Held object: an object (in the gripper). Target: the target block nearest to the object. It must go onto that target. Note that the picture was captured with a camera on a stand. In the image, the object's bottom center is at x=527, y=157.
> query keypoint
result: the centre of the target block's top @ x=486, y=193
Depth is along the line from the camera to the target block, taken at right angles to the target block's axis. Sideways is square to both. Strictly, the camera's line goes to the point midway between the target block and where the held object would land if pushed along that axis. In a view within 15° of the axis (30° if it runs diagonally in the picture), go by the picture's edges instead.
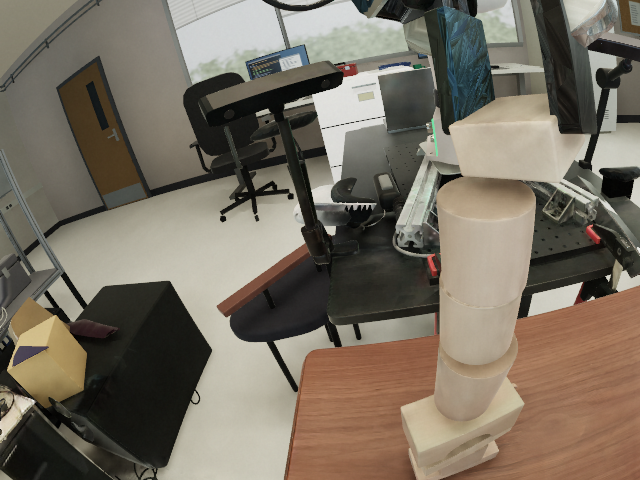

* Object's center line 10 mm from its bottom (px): x=521, y=123
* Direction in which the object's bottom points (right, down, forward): [0.39, 0.82, 0.41]
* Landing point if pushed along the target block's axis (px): x=527, y=183

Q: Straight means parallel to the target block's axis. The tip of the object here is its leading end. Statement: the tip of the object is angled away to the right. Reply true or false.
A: true

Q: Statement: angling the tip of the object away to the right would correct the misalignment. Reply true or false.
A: false

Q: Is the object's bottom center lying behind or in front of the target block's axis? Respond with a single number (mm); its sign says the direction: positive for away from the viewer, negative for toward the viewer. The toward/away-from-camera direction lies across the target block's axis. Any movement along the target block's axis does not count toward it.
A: +8.0

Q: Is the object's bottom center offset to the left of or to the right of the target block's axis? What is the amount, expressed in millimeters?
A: 12.1 mm right

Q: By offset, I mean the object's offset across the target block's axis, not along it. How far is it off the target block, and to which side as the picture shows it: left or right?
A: 12.1 mm to the right

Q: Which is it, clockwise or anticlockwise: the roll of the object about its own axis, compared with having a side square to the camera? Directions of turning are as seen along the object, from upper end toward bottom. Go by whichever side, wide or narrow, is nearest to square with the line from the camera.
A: Clockwise
